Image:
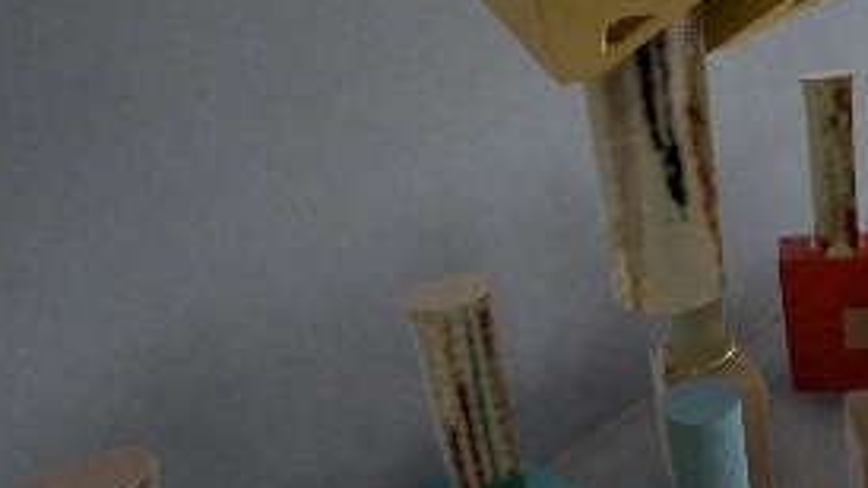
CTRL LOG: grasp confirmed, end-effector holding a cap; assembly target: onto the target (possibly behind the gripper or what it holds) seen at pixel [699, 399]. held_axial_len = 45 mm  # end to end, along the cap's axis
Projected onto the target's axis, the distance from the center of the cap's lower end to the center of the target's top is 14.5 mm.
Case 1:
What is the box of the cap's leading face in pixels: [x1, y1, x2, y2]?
[615, 265, 724, 314]
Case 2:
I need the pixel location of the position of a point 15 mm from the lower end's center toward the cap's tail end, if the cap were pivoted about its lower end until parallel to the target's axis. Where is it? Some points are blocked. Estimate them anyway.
(652, 160)
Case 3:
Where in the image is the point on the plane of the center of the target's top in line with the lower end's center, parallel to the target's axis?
(684, 399)
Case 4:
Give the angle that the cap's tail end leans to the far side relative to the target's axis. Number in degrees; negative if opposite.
-1.0
